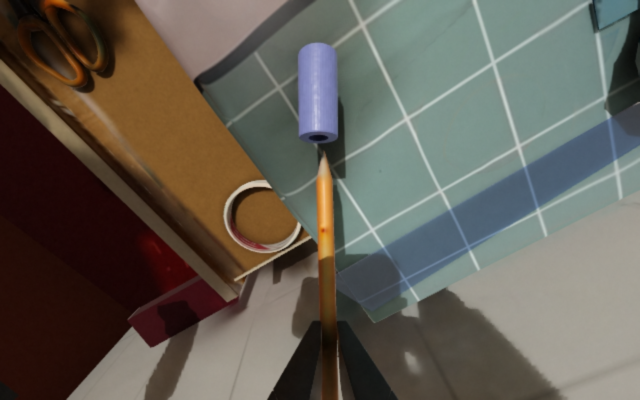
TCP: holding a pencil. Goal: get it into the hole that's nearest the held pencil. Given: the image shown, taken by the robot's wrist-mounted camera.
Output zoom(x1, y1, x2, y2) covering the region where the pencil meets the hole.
zoom(280, 110, 380, 210)
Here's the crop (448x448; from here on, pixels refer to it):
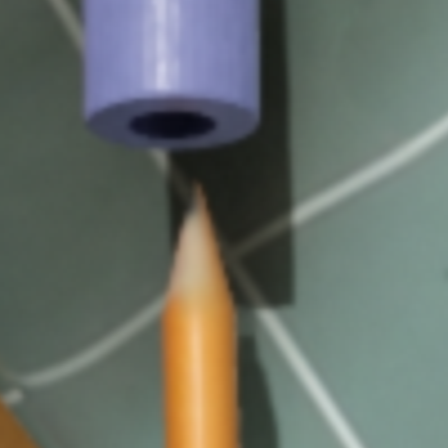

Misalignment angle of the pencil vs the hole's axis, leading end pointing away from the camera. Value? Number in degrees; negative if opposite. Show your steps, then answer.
If it were straight, the pencil would be seen about 76° from end-on
It's seen about 71° from end-on
Its back end leans 76 - 71 = 5° nearer to the camera, so its leading end points further from the camera
=> 5

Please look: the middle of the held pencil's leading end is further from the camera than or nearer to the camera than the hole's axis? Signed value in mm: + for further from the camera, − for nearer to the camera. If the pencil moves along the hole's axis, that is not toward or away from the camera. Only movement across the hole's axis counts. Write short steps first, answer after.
Leading end at (195, 180), hole at (172, 125)
Gap along the axis ≈ 4.0 mm
Pushed straight in, it lands at (195, 142)
Its miss has a component of 17.4 px further from the camera
Scale that way ≈ 2.92 px/mm
Offset = 17.4 / 2.92 = 6.0 mm
=> 6.0

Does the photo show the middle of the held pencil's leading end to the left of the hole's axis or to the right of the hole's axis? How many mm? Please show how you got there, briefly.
Leading end at (195, 180), hole at (172, 125)
Gap along the axis ≈ 4.0 mm
Pushed straight in, it lands at (195, 142)
Its miss has a component of 22.4 px to the right
Scale that way ≈ 9.73 px/mm
Offset = 22.4 / 9.73 = 2.3 mm
=> 2.3 mm right

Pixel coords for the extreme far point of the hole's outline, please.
(173, 138)

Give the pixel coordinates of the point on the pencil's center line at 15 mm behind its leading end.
(198, 320)

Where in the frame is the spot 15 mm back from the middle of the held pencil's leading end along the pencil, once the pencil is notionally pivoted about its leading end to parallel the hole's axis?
(196, 322)
